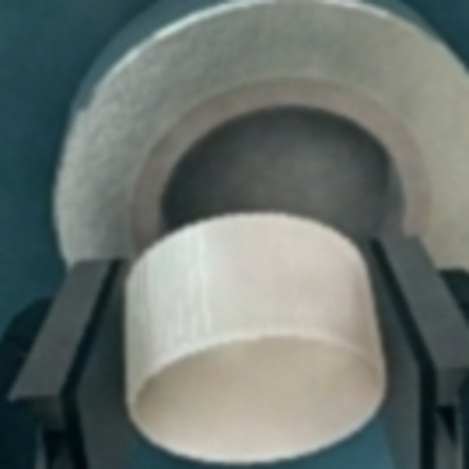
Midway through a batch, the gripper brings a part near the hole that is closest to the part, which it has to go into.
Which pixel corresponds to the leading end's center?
(245, 292)

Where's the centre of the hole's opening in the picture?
(282, 220)

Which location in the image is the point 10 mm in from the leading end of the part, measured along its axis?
(253, 355)

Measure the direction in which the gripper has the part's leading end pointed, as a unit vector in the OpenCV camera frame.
[-0.08, -0.77, 0.64]

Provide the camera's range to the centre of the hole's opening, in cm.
12.8 cm

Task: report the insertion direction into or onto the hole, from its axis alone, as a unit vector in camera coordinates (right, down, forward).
[-0.07, -0.53, 0.85]

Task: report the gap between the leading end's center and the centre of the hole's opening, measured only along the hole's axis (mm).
13.7

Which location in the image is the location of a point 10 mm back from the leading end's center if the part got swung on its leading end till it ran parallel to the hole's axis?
(252, 338)

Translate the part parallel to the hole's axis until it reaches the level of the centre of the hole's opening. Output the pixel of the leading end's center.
(237, 238)

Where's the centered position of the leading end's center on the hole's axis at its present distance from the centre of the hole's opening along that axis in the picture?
(294, 272)

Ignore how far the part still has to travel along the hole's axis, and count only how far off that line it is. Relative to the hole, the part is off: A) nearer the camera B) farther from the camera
B

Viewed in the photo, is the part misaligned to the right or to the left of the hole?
Left

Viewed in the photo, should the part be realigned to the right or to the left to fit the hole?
Right

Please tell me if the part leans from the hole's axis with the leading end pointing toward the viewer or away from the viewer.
toward

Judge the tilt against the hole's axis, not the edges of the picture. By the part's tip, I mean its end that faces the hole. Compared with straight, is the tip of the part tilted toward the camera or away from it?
The tip is tilted 18° toward the camera.
